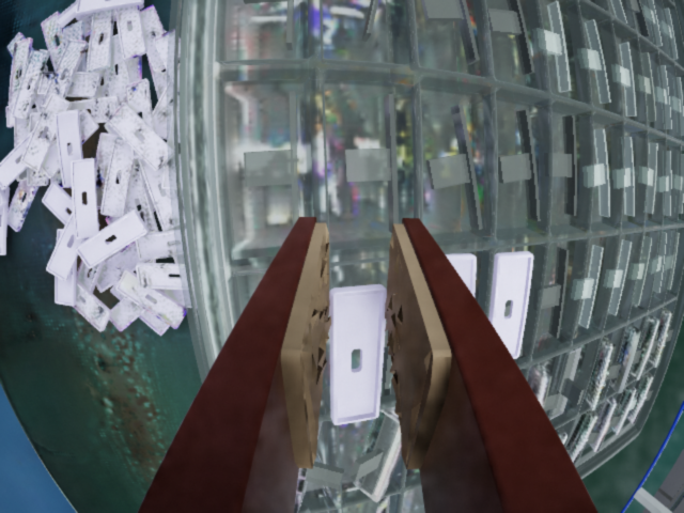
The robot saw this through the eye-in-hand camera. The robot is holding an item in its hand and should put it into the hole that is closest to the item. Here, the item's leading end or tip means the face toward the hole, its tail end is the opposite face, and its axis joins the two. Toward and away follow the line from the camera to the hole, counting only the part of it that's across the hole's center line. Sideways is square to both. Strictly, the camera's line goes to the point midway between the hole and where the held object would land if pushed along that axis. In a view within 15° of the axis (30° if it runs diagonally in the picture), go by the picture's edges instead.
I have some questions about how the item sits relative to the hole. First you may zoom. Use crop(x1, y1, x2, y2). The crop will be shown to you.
crop(220, 230, 480, 490)
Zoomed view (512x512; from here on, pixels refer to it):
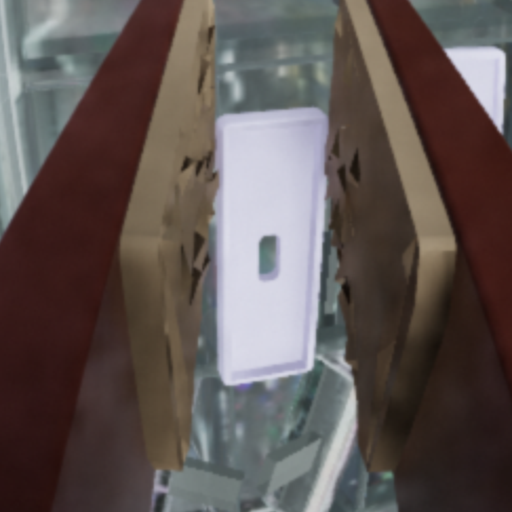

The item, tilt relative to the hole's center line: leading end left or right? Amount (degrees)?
1° right

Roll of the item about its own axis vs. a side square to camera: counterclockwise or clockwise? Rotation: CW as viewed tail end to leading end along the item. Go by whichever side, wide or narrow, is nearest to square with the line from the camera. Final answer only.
clockwise

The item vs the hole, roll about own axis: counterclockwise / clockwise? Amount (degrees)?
2° clockwise

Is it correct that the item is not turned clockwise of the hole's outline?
No

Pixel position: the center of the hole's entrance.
(306, 220)

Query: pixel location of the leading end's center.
(265, 251)

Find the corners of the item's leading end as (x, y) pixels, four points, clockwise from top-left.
(214, 113), (320, 104), (305, 357), (217, 372)

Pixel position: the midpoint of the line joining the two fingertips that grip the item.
(272, 84)

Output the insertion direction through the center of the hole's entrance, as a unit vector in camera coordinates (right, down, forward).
[-0.26, -0.23, 0.94]

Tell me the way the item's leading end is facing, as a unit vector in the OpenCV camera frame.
[-0.25, -0.26, 0.93]

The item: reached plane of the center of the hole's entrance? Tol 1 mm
no

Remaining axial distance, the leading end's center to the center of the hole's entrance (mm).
4.8 mm

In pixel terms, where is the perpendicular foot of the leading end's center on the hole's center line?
(320, 238)

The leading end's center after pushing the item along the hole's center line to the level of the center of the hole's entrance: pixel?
(254, 233)
